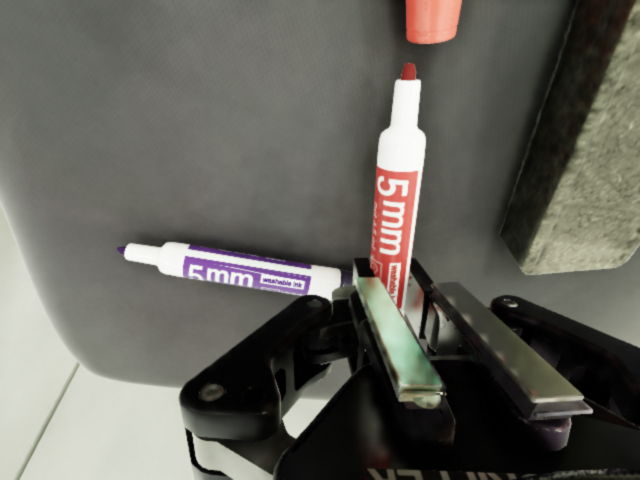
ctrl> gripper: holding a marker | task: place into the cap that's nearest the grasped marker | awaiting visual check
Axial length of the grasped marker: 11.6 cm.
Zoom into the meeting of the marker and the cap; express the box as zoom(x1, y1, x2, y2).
zoom(330, 0, 490, 160)
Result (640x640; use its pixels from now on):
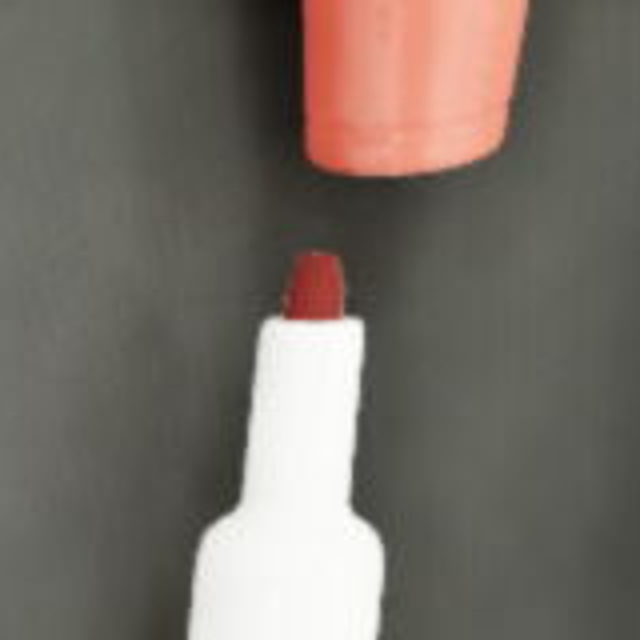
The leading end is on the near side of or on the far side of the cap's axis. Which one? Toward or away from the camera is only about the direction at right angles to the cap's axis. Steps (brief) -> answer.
Leading end at (319, 253), cap at (402, 150)
Gap along the axis ≈ 6.3 mm
Pushed straight in, it lands at (322, 170)
Its miss has a component of 14.0 px to the near side
Scale that way ≈ 3.21 px/mm
Offset = 14.0 / 3.21 = 4.4 mm
So: near side
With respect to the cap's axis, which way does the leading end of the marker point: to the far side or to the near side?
far side
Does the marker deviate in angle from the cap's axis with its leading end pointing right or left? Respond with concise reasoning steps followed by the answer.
Leading end at (319, 253)
20 mm back along its center line: (295, 498)
If it were straight, that would be at (308, 482)
The difference has a component of 11.3 px left
At about 11.08 px/mm, that's 11.3 / 11.08 = 1.0 mm
Its tail end leans asin(1.0 / 20) = 3° that way, so its leading end points right
So: right
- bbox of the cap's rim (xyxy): [318, 129, 489, 173]
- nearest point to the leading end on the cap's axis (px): (396, 233)
